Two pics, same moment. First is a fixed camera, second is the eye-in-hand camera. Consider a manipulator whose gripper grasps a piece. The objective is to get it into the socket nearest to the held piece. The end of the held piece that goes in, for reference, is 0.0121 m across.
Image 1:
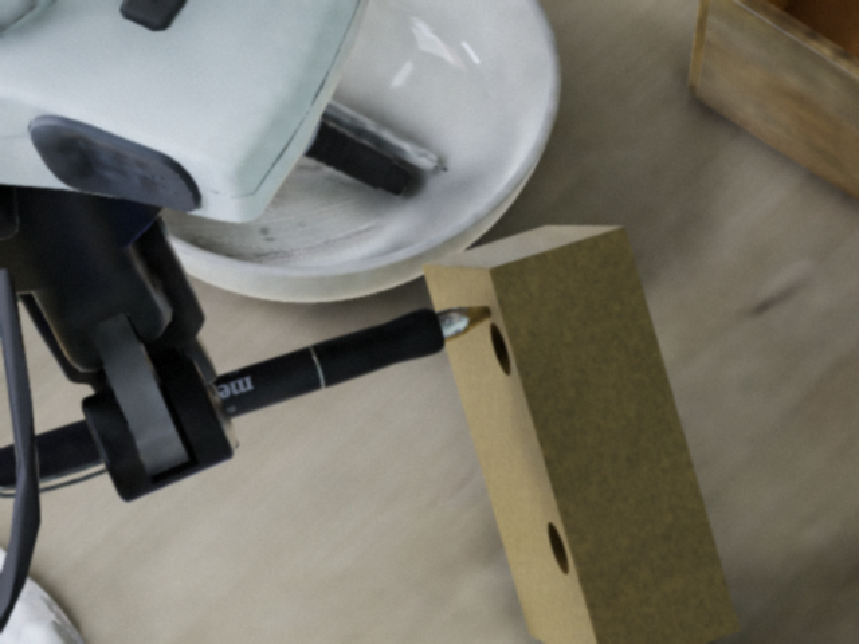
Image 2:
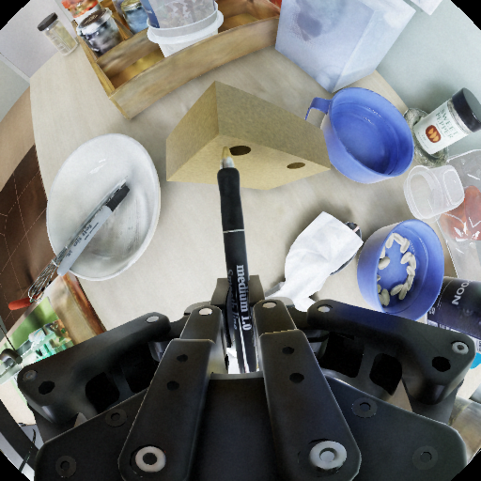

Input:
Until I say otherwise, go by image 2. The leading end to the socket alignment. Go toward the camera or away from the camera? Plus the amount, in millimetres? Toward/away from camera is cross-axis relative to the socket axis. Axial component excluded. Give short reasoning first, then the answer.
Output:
Image 2: leading end at [225, 147], socket at [239, 150]
Image 1: leading end at [489, 311], socket at [500, 349]
Let g be the gap along the axis, d the offset away from image 2's camera, and s the offset to the right in image 2
s ≈ -7.2 mm
In image 2 it looks -2.9 mm out along the axis: 0.91 g + 0.42 d + 0.01 s = -2.9
In image 1 it looks -9.9 mm across the axis (down is positive): 0.52 d + 0.85 s = -9.9
Solving: g = 0.2 mm, d = -7.3 mm
=> away, 7.3 mm
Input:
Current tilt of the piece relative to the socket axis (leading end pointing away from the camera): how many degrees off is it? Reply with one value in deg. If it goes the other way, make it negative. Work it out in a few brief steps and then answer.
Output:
If it were straight, the piece would be seen about 64° from end-on
It's seen about 65° from end-on
Its rear end leans 65 - 64 = 1° away from the camera, so its leading end points toward the camera
=> -1
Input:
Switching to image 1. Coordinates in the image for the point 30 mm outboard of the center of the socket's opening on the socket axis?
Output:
[388, 384]
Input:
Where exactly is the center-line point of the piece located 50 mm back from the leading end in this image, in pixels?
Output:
[302, 372]
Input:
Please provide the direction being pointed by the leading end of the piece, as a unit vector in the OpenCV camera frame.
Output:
[0.93, -0.30, 0.19]
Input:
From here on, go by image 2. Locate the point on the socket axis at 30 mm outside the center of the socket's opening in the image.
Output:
[244, 200]
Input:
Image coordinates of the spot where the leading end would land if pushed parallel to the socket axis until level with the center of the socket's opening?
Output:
[225, 146]
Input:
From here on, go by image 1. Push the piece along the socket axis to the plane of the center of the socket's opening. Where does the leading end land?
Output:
[490, 310]
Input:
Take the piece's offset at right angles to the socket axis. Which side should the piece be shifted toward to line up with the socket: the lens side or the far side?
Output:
the far side
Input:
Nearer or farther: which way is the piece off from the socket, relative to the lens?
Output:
Nearer
